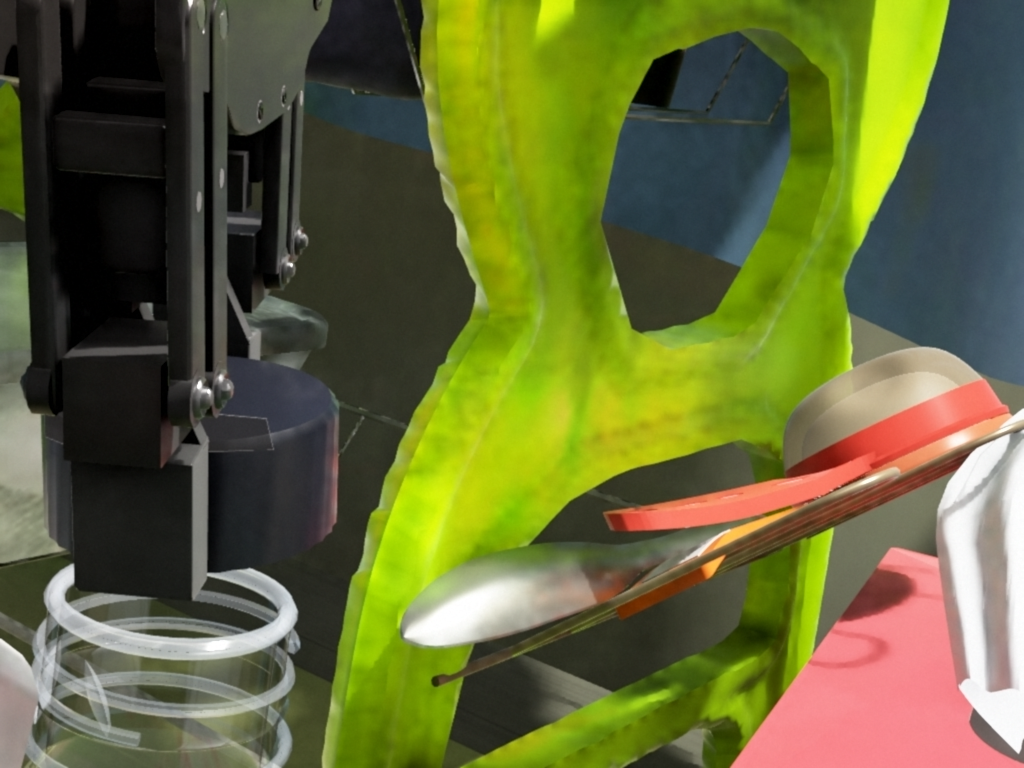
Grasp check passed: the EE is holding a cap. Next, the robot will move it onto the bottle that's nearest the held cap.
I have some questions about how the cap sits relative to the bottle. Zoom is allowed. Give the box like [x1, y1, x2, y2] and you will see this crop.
[0, 248, 520, 768]
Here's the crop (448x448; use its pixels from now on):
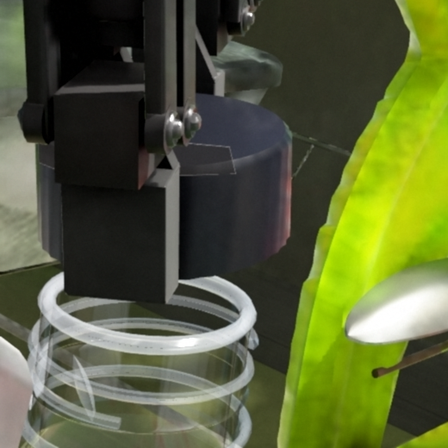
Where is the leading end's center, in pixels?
(166, 229)
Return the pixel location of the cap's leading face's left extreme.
(38, 230)
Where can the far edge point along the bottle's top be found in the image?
(154, 261)
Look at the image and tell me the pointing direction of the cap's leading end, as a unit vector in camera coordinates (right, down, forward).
[-0.06, 0.95, 0.30]
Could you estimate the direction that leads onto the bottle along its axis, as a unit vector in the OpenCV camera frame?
[-0.15, 0.97, 0.21]
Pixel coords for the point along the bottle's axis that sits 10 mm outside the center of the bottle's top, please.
(157, 236)
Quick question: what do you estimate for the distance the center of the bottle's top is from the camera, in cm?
22.2 cm
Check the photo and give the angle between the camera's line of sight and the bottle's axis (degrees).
69
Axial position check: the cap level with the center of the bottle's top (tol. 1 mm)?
No
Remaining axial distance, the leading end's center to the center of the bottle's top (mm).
7.5 mm
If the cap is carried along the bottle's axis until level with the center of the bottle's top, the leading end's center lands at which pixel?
(160, 273)
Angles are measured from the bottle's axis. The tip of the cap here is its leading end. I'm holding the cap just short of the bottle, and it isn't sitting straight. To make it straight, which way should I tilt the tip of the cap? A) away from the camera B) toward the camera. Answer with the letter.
B
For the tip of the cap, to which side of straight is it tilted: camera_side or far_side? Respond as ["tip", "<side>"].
["tip", "far_side"]
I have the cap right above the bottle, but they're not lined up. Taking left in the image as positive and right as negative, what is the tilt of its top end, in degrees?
6°
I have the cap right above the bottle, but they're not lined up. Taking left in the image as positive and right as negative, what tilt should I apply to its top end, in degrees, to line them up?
-6°
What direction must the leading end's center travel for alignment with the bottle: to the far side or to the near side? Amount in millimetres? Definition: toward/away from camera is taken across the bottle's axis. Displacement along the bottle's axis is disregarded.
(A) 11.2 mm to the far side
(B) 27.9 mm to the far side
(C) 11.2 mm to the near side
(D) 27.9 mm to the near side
C
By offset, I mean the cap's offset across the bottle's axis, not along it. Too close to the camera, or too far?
Too far.
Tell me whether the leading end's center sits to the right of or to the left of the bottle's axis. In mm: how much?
1.3 mm right
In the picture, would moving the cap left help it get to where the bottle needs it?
Yes
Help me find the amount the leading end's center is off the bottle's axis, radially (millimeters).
11.3
